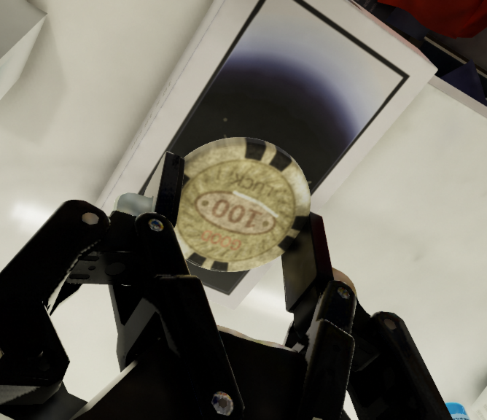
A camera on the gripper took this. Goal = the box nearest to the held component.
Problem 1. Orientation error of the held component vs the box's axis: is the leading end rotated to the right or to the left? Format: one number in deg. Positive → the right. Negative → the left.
0
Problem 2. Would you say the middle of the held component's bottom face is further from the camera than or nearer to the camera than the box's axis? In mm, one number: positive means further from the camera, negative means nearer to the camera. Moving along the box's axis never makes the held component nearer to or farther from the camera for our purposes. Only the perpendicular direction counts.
-15
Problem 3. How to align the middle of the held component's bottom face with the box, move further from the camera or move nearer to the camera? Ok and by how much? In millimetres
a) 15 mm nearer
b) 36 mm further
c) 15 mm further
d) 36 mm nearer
c
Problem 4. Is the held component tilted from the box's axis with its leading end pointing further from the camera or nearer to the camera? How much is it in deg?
further, 1°
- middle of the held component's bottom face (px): (234, 204)
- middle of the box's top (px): (244, 165)
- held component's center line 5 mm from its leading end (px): (235, 211)
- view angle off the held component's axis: 33°
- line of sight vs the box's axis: 30°
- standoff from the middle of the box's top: 55 mm
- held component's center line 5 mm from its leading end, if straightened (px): (235, 211)
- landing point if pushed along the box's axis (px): (230, 138)
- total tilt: 1°
